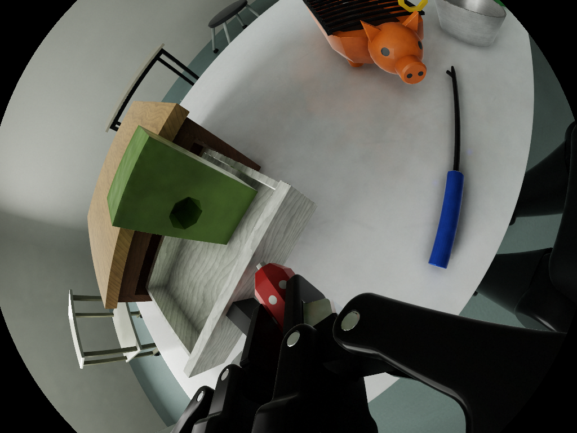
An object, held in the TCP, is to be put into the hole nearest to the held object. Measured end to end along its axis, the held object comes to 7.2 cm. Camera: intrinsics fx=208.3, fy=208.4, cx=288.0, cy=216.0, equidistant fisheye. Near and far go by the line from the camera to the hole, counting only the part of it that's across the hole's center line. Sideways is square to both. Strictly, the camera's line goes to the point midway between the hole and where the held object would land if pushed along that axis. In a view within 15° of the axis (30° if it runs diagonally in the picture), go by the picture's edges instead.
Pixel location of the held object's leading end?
(260, 264)

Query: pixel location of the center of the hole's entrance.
(186, 213)

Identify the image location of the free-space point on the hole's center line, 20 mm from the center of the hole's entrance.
(200, 231)

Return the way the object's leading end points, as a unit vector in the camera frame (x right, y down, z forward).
[-0.58, -0.68, 0.45]

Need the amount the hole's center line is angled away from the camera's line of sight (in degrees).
40°

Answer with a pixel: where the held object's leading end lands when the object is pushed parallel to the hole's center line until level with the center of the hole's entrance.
(208, 213)

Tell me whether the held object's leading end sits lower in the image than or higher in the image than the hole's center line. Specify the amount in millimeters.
Higher, 11.5 mm

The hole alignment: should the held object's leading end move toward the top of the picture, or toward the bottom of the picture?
Down

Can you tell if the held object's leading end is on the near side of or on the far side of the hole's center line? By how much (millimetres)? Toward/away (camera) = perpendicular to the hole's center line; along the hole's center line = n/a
Far side, 13.7 mm

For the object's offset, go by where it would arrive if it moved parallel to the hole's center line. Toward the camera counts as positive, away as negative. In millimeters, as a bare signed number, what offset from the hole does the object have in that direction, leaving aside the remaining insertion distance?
-13.7
